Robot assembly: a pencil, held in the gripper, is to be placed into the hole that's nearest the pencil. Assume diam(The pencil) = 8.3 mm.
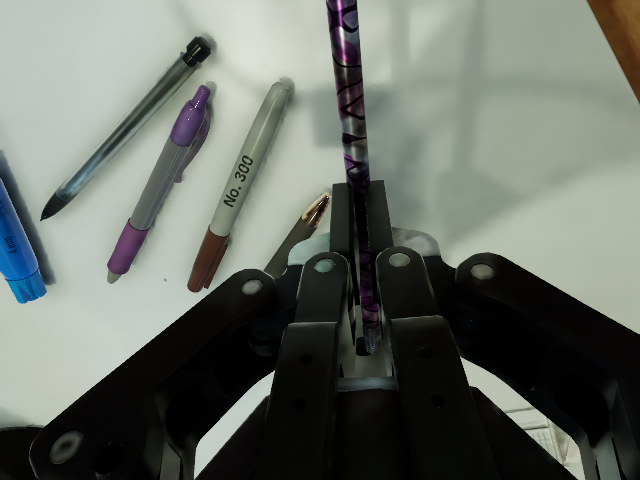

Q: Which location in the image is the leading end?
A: (373, 348)
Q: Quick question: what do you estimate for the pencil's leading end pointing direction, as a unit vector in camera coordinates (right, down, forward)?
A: [0.14, 0.78, 0.61]
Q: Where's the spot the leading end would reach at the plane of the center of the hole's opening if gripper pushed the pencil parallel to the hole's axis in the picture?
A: (373, 348)
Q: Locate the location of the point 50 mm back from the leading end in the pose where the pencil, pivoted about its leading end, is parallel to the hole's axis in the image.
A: (365, 263)
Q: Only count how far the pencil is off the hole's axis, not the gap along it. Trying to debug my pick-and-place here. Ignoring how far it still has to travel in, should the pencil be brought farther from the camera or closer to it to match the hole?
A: Farther
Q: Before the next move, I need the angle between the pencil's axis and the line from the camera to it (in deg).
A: 37 deg
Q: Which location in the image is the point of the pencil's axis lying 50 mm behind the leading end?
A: (366, 269)
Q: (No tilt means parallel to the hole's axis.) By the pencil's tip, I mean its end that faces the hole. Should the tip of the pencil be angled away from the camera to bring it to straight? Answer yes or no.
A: no
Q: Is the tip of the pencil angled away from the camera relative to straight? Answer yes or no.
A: yes
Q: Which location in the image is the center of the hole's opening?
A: (363, 346)
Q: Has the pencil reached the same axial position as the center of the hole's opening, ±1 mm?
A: Yes
